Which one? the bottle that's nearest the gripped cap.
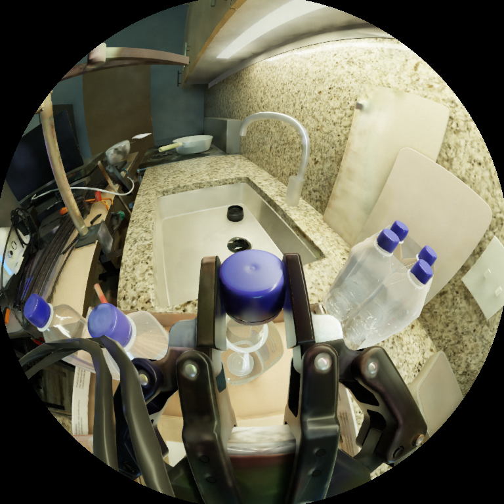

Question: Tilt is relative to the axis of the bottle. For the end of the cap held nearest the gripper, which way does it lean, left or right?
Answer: left
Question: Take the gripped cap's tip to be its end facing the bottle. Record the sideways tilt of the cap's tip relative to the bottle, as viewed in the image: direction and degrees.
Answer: Right, 6°
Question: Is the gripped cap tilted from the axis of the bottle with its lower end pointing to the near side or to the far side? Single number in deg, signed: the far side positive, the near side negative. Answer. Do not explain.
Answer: -7
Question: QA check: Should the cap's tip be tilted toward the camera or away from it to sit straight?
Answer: The tip should be tilted 7° away from the camera.
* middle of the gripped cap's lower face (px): [253, 300]
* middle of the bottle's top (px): [245, 319]
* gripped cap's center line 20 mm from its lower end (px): [252, 271]
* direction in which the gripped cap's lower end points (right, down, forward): [0.02, 0.79, 0.61]
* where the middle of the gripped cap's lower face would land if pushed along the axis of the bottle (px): [250, 320]
